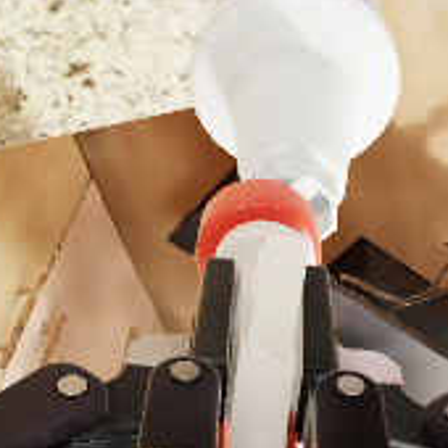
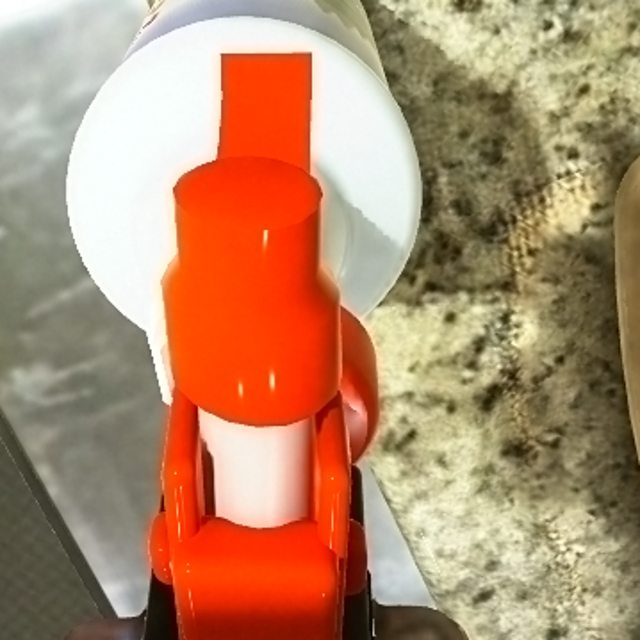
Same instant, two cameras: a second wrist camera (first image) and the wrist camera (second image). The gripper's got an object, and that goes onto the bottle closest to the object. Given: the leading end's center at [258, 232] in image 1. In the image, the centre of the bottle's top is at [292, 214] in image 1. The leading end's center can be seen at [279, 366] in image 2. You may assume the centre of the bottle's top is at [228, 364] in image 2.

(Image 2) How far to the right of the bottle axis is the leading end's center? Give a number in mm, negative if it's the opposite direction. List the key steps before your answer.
Leading end at [279, 366], bottle at [228, 364]
Gap along the axis ≈ 6.7 mm
Pushed straight on, it lands at [279, 349]
Its miss has a component of 50.0 px right
Scale that way ≈ 5.7 px/mm
Offset = 50.0 / 5.7 = 8.8 mm
Answer: 8.8

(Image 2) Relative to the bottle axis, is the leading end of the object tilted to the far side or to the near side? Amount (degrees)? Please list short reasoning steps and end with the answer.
If it were straight, the object would be seen about 27° from end-on
It's seen about 39° from end-on
Its rear end leans 39 - 27 = 12° to the far side, so its leading end points to the near side
Answer: 12 degrees to the near side

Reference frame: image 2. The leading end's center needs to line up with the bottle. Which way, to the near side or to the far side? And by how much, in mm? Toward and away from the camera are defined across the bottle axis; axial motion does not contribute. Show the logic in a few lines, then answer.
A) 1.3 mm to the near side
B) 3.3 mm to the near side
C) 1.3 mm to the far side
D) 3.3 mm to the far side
Image 2: leading end at [279, 366], bottle at [228, 364]
Image 1: leading end at [258, 232], bottle at [292, 214]
Let g be the gap along the axis, d the offset away from image 2's camera, and s the offset to the right in image 2
s ≈ 8.8 mm
In image 2 it looks -0.3 mm out along the axis: 0.45 g + 0.89 d - 0.04 s = -0.3
In image 1 it looks 5.1 mm out along the axis: 0.6 g - 0.78 d - 0.17 s = 5.1
Solving: g = 6.7 mm, d = -3.3 mm
Answer: D

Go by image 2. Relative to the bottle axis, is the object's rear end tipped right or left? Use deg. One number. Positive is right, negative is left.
-1

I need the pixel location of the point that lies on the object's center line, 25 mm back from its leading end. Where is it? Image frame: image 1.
[258, 277]

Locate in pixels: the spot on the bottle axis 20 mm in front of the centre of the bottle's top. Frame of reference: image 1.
[291, 259]

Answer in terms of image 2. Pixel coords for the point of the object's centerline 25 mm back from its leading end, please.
[275, 468]

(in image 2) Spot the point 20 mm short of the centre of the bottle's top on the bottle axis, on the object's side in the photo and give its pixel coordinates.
[223, 419]

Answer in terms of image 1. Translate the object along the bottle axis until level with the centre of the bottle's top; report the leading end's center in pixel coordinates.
[259, 218]

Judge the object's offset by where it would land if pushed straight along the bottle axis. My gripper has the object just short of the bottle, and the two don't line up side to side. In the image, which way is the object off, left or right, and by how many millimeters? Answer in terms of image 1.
Left, 9.2 mm

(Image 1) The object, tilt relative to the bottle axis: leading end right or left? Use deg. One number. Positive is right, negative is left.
-3

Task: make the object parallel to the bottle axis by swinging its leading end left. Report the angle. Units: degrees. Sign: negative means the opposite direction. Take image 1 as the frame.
-3
